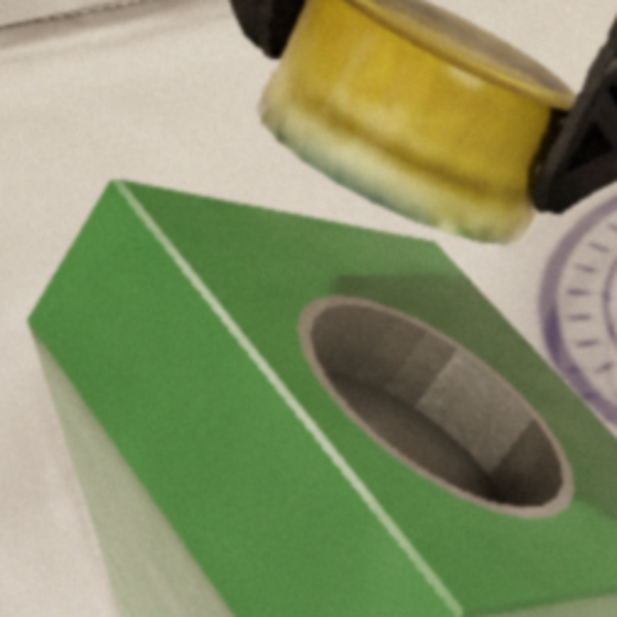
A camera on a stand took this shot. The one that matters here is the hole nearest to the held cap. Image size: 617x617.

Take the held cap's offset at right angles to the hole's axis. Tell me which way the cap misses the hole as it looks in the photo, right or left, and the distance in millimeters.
Left, 16.4 millimeters

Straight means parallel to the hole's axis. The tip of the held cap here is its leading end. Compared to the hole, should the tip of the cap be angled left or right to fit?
Left.

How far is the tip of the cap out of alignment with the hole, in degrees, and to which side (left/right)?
8.5 degrees, right

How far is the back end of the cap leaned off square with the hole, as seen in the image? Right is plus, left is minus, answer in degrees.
-8.5°

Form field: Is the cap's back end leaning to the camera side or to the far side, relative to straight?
The back end leans 1.6° to the far side.

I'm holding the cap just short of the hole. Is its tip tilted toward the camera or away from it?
Toward the camera.

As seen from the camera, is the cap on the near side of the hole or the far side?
far

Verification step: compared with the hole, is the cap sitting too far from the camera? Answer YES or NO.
YES

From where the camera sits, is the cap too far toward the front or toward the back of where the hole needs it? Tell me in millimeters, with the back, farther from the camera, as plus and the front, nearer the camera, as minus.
+5.7 mm
